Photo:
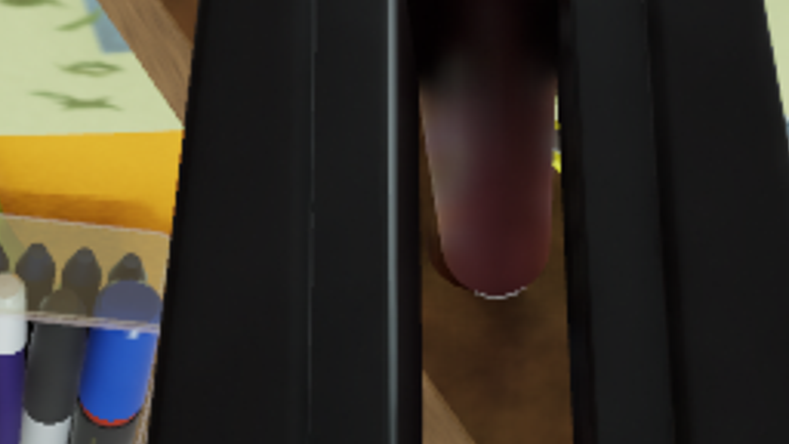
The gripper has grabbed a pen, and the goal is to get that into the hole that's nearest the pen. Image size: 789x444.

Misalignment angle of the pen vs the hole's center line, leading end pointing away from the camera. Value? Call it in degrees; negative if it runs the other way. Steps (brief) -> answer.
Leading end at (497, 262)
30 mm back along its center line: (489, 119)
If it were straight, that would be at (485, 15)
The difference has a component of 94.8 px towards the camera
At about 13.06 px/mm, that's 94.8 / 13.06 = 7.3 mm
Its tail end leans asin(7.3 / 30) = 14° that way, so its leading end points away from the camera
=> 14
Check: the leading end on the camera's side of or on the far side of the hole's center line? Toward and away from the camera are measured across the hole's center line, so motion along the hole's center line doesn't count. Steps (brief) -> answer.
Leading end at (497, 262), hole at (485, 240)
Gap along the axis ≈ 2.2 mm
Pushed straight in, it lands at (498, 277)
Its miss has a component of 37.3 px towards the camera
Scale that way ≈ 11.05 px/mm
Offset = 37.3 / 11.05 = 3.4 mm
=> Camera's side
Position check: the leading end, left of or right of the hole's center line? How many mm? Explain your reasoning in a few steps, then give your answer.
Leading end at (497, 262), hole at (485, 240)
Gap along the axis ≈ 2.2 mm
Pushed straight in, it lands at (498, 277)
Its miss has a component of 11.0 px right
Scale that way ≈ 12.85 px/mm
Offset = 11.0 / 12.85 = 0.9 mm
=> Right, 0.9 mm
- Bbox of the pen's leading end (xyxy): [455, 223, 539, 303]
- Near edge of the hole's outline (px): (487, 292)
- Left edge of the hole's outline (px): (425, 244)
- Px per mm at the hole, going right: 12.8
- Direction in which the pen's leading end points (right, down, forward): [0.05, 0.35, 0.94]
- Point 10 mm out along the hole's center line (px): (480, 170)
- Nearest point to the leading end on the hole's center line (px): (484, 226)
